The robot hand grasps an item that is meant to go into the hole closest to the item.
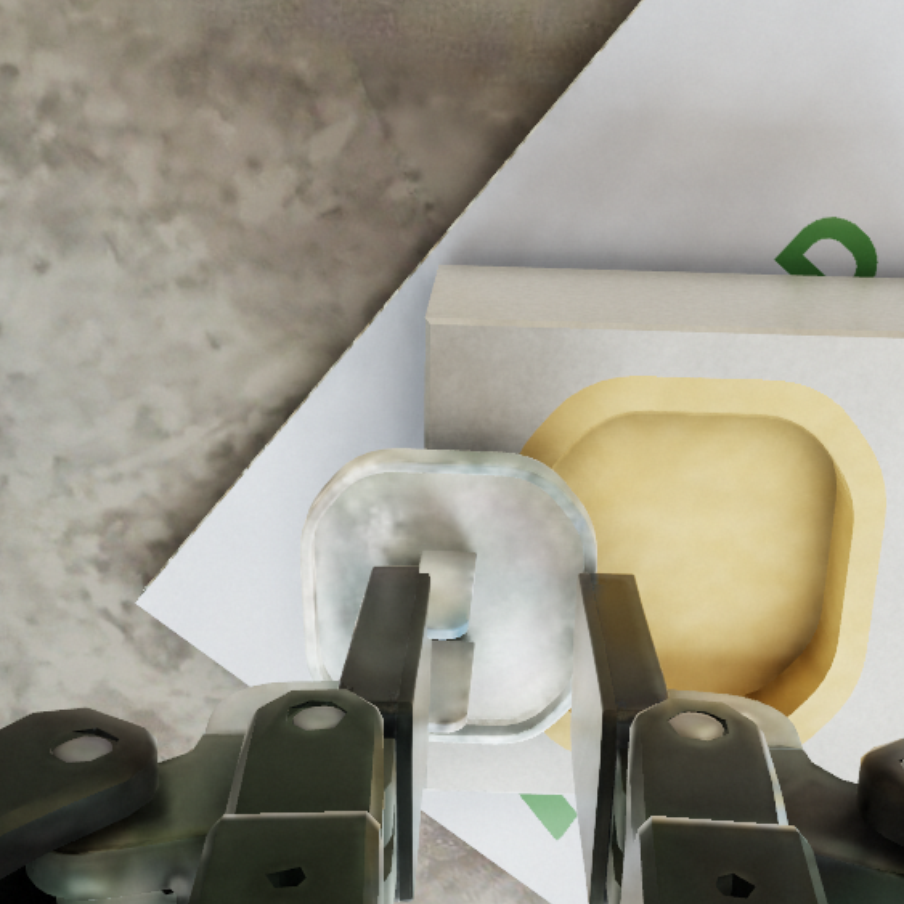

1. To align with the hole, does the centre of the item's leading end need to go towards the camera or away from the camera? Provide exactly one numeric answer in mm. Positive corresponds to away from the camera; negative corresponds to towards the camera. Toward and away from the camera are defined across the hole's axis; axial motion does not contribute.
5.6

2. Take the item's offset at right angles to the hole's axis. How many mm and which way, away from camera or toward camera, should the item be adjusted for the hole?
5.6 mm away from the camera.

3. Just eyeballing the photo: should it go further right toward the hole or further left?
It should go further right.

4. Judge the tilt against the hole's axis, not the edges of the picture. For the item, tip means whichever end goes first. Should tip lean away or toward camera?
away

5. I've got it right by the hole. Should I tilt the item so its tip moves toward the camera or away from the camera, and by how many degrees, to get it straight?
Tip away from the camera, 8°

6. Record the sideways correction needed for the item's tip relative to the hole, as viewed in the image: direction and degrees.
Left, 2°

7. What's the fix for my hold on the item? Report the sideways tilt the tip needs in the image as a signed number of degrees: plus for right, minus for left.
-2°

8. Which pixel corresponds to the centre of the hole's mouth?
(688, 581)

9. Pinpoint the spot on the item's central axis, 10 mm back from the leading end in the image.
(443, 644)

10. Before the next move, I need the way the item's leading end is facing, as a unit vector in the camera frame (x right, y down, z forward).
[0.03, -0.50, 0.87]

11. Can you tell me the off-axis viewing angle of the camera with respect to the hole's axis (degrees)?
26

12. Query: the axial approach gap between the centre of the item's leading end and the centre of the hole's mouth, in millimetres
10.6

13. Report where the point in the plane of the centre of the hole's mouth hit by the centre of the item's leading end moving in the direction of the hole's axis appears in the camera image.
(453, 558)

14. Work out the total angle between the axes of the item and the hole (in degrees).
8
